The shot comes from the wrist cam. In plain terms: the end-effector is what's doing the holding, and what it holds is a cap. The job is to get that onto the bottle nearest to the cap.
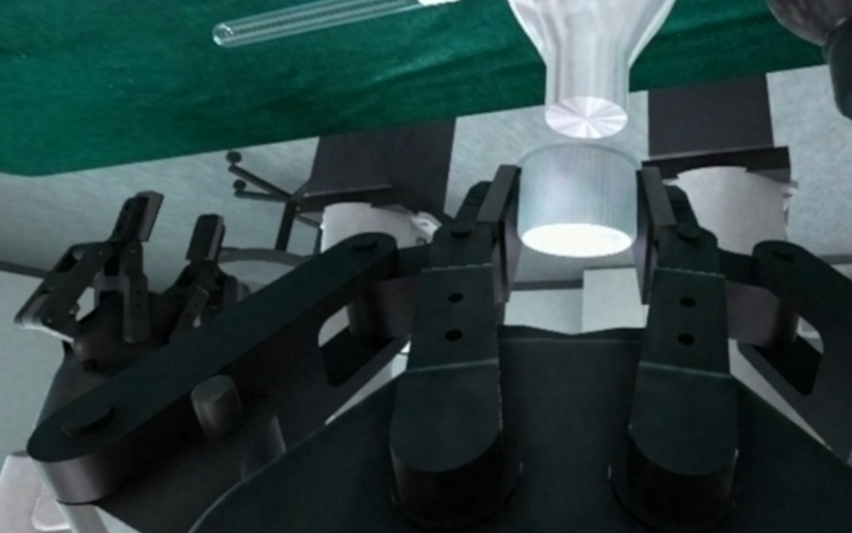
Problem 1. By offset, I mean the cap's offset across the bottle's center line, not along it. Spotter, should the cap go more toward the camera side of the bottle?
No
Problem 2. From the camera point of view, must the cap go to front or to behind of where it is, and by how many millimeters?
To behind, 13.0 mm
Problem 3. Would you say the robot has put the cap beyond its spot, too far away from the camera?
No
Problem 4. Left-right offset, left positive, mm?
1.6 mm
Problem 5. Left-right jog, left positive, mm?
-1.6 mm
